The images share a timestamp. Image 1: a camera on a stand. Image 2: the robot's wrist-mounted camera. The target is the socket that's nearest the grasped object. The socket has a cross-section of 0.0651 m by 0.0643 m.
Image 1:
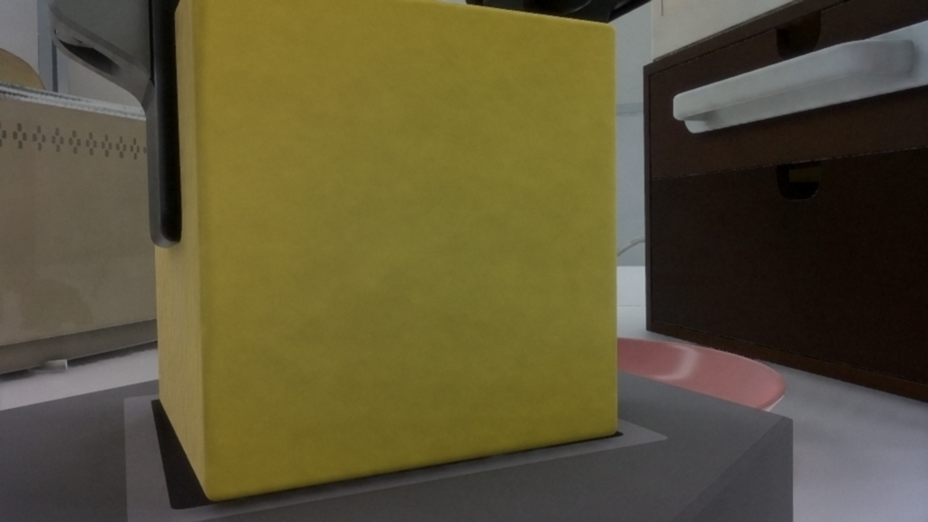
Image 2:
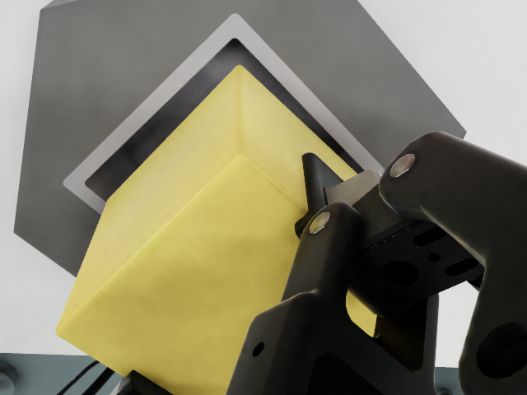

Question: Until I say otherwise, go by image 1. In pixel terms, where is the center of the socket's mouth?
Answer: [360, 415]

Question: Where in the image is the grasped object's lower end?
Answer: [366, 418]

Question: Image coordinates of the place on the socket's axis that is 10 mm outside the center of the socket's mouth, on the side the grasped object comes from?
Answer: [358, 358]

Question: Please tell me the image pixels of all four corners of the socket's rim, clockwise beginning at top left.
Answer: [150, 399], [456, 366], [627, 435], [171, 511]

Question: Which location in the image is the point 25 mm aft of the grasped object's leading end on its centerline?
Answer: [364, 269]

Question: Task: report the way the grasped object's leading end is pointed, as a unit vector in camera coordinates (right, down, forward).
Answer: [0.01, 1.00, 0.04]

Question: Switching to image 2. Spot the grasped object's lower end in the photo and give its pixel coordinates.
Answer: [242, 195]

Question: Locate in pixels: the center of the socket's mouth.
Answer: [232, 184]

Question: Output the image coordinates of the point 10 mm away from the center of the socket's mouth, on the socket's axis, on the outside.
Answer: [232, 200]

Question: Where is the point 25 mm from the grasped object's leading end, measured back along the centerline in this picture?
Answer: [243, 238]

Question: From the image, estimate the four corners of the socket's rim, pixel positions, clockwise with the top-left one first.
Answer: [82, 183], [234, 35], [379, 186], [230, 301]

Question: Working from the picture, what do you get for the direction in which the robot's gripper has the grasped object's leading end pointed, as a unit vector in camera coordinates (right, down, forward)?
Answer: [-0.04, -0.48, 0.88]

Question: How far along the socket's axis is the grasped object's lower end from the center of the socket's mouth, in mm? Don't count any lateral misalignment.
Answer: 0.6 mm

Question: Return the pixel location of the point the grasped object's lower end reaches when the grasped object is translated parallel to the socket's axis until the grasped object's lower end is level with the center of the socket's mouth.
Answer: [242, 194]

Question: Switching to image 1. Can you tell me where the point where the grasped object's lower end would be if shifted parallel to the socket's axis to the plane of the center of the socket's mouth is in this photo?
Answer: [366, 421]

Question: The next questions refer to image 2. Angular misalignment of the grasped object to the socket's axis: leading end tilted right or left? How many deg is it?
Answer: 0°

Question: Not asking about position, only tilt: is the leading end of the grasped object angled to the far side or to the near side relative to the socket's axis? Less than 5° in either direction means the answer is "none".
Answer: none

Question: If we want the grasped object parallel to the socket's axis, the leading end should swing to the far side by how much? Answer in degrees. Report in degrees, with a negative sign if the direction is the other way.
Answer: -1

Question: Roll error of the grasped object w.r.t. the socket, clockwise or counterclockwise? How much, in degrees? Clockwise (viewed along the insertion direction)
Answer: 2° counterclockwise

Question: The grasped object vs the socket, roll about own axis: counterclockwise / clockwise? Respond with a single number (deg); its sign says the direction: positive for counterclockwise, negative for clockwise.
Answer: 2

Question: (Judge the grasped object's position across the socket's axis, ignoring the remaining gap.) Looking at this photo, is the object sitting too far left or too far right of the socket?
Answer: It's sitting too far right.

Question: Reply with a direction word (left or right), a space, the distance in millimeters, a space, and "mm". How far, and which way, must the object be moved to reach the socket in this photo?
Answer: left 3.1 mm

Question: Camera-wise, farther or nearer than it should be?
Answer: Farther

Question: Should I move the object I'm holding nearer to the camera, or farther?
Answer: I should move it nearer.
